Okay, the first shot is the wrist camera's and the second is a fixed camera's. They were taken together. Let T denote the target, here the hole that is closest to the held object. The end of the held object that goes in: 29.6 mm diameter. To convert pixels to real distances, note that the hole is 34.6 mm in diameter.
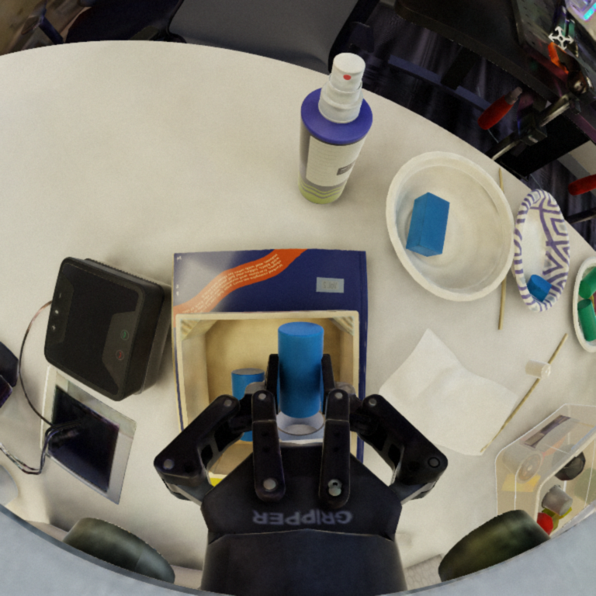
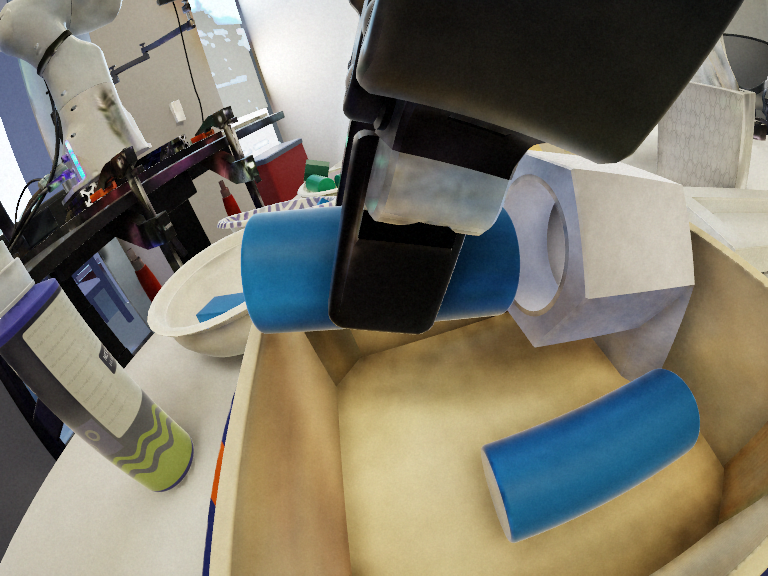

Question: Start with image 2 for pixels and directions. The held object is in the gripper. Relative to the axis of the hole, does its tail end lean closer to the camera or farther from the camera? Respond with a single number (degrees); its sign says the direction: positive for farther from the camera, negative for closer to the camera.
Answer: 1

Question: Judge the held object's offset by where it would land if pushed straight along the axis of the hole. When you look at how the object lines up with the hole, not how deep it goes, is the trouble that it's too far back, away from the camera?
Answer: Yes

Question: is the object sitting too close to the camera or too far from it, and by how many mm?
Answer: too far from the camera, 2 mm
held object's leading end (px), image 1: x=299, y=407
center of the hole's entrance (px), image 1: x=299, y=419
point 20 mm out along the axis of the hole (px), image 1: x=299, y=396
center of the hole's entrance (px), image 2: x=527, y=245
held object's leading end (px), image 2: x=495, y=258
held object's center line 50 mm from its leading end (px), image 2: x=298, y=271
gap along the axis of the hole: 9 mm
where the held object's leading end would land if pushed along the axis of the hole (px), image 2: x=524, y=256
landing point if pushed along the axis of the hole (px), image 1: x=299, y=416
